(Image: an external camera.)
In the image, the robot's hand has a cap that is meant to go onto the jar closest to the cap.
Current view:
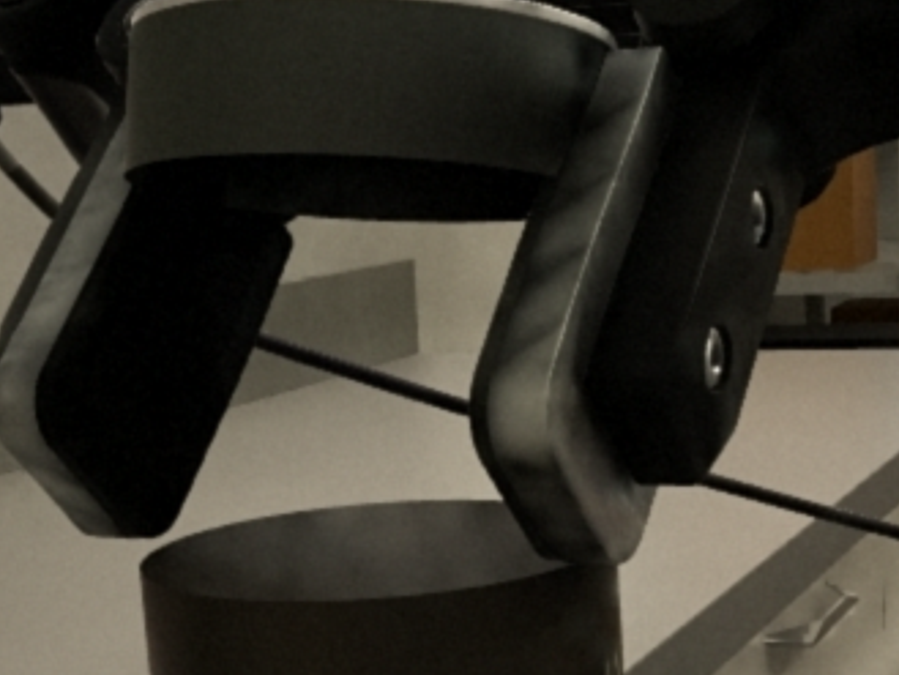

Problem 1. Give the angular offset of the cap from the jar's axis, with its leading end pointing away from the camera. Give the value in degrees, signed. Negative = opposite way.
-9
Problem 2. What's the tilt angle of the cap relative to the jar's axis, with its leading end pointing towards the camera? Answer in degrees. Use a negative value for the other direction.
+9
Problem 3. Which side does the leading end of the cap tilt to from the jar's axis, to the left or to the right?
left
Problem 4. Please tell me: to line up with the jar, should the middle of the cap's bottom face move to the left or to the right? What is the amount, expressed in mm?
left, 1 mm
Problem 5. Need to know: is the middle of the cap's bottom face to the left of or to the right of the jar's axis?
right
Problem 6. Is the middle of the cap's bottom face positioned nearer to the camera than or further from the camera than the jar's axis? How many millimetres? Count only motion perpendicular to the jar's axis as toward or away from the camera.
further, 2 mm
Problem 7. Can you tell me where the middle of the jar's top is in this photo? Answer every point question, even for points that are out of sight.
[379, 542]
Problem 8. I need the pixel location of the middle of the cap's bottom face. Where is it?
[369, 191]
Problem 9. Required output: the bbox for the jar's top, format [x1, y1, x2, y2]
[138, 499, 617, 596]
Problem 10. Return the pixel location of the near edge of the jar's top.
[381, 594]
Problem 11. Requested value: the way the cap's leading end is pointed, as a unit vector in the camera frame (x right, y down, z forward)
[-0.04, 1.00, 0.00]
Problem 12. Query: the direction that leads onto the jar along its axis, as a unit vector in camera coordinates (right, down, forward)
[0.05, 0.98, 0.17]
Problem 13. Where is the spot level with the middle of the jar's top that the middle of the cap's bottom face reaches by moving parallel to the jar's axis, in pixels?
[390, 536]
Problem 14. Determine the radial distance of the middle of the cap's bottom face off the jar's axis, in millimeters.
3 mm
